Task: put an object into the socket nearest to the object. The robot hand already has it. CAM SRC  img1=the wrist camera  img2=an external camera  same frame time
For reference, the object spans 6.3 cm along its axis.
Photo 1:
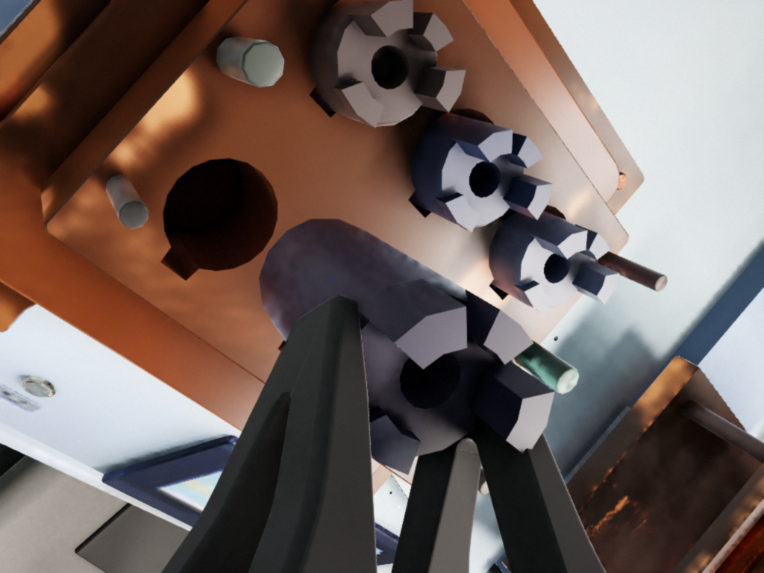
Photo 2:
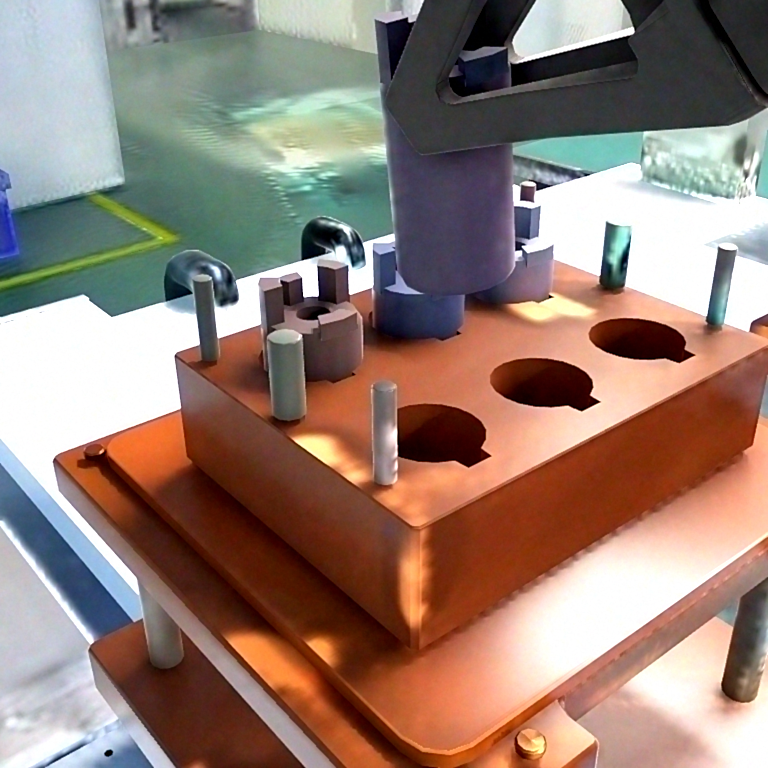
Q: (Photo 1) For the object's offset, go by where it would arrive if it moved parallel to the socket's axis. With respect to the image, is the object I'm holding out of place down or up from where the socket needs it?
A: down
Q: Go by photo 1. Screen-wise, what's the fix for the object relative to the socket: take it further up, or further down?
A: Take it further up on the screen.
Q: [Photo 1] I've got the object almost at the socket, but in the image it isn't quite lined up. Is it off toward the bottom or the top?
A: bottom
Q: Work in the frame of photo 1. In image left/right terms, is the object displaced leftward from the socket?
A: No
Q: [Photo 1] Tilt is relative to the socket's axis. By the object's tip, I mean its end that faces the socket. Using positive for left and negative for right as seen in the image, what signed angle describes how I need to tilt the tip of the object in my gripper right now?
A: 4°
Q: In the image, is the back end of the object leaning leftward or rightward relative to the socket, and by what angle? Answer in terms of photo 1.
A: Leftward, 4°
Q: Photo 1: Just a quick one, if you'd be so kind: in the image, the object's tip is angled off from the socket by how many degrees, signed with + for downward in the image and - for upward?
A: +4°
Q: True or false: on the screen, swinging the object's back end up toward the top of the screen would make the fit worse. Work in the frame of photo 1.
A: True
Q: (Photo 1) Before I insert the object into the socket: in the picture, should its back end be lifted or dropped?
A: Dropped
